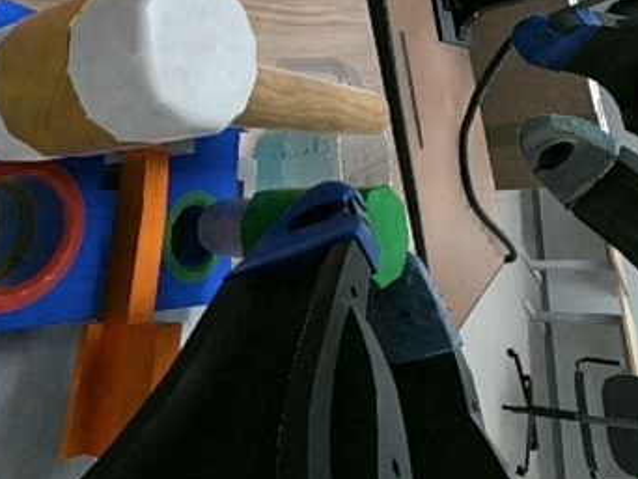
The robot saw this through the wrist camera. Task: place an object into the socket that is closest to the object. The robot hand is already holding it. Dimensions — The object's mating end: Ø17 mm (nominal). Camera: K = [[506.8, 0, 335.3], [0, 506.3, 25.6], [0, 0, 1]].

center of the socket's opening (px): (195, 235)
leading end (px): (215, 226)
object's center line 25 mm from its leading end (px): (272, 228)
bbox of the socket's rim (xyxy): [171, 202, 217, 269]
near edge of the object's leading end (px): (196, 226)
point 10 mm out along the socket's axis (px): (219, 234)
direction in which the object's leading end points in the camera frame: [-0.79, 0.20, 0.58]
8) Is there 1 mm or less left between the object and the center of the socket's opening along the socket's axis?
no
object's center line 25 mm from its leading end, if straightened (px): (280, 223)
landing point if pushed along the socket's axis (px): (202, 226)
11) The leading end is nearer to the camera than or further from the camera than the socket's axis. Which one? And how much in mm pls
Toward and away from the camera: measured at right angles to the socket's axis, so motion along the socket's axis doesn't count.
further, 2.9 mm
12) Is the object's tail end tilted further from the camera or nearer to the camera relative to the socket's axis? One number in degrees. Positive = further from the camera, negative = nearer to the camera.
-8
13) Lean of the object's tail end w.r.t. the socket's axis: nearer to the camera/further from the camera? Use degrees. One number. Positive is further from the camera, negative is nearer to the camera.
-8
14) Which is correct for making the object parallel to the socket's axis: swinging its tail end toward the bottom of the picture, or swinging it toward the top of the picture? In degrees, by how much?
up, 3°
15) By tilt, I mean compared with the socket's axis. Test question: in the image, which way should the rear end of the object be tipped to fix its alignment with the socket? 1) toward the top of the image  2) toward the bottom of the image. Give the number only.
1
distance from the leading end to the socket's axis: 3.8 mm
